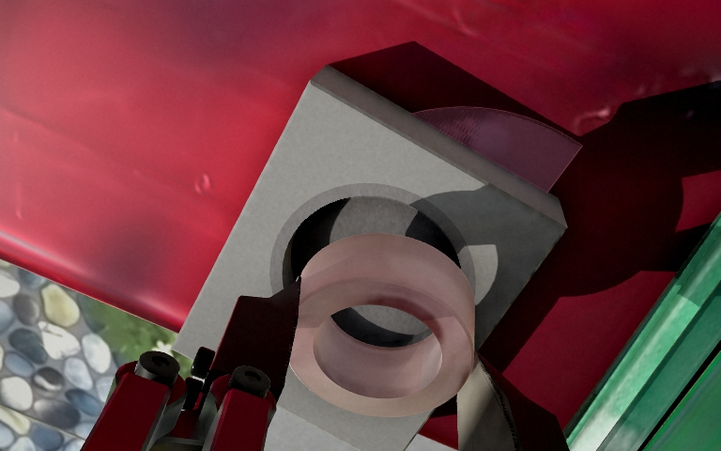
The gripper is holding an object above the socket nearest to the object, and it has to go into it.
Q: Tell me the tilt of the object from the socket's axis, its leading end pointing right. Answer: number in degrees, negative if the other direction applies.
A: -3
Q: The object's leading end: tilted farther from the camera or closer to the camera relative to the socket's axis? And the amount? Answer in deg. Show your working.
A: If it were straight, the object would be seen about 28° from end-on
It's seen about 42° from end-on
Its tail end leans 42 - 28 = 14° farther from the camera, so its leading end points closer to the camera
Final answer: 14° closer
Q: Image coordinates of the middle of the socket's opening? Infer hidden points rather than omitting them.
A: (370, 281)
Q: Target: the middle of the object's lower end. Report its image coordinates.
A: (384, 303)
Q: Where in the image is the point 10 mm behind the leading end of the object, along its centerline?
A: (380, 333)
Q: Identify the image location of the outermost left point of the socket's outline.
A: (283, 258)
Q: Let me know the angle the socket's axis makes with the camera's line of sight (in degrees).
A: 27
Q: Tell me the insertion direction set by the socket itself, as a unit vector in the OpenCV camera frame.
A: [0.14, -0.36, 0.92]
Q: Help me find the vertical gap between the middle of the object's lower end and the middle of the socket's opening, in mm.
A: 11.2
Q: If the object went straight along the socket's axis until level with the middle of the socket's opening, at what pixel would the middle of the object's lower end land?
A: (389, 283)
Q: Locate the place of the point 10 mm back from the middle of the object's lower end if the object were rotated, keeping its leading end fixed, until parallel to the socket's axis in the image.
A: (380, 324)
